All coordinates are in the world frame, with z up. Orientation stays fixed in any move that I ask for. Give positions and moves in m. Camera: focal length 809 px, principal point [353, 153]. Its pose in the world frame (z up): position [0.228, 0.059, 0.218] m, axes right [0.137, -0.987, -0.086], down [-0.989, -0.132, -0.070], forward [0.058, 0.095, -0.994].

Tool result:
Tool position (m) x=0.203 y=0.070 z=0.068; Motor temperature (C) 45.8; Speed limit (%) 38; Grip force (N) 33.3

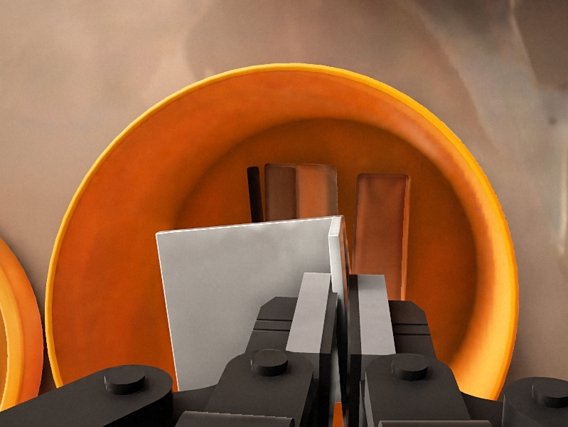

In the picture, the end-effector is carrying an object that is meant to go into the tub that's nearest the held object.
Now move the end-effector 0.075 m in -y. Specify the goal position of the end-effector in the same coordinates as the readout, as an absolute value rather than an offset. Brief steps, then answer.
Now at x=0.203 y=0.070 z=0.068
Move by x=0.000 y=-0.075 z=0.000
x: 0.203 + 0.000 = 0.203
y: 0.070 - 0.075 = -0.005
z: 0.068 + 0.000 = 0.068
Final answer: x=0.203 y=-0.005 z=0.068
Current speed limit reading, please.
38%
